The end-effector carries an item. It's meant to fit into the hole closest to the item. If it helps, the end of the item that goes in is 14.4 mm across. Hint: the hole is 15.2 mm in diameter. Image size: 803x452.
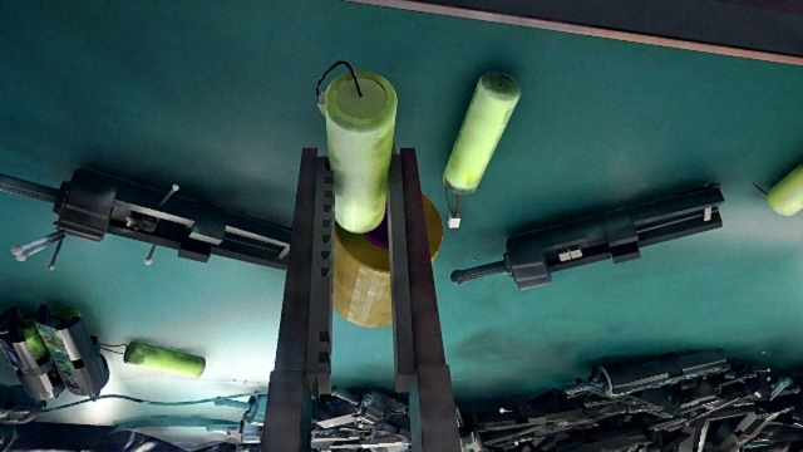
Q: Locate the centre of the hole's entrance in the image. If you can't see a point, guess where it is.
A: (389, 223)

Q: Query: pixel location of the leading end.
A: (359, 211)

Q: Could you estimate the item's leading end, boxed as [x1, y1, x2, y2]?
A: [333, 189, 384, 234]

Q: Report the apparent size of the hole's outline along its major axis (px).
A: 52

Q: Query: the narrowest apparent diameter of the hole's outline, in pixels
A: 42

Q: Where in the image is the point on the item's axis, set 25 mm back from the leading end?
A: (359, 166)

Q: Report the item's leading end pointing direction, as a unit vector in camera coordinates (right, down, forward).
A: [-0.08, 0.42, 0.91]

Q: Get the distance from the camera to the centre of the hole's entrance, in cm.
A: 15.9 cm

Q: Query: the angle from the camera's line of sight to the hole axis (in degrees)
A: 35

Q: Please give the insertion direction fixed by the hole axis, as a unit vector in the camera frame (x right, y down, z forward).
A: [-0.19, 0.55, 0.82]

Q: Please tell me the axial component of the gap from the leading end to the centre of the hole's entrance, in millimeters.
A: 4.4

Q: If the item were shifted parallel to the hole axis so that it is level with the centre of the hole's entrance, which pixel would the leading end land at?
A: (357, 220)

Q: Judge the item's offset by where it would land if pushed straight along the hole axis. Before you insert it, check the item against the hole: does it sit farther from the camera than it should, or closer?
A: Closer

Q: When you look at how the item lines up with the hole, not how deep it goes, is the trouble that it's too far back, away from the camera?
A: No

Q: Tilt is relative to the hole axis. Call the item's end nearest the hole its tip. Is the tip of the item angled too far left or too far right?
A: Too far right

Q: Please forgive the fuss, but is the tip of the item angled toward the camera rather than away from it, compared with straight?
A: No

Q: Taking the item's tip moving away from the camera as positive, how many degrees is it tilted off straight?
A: 10°
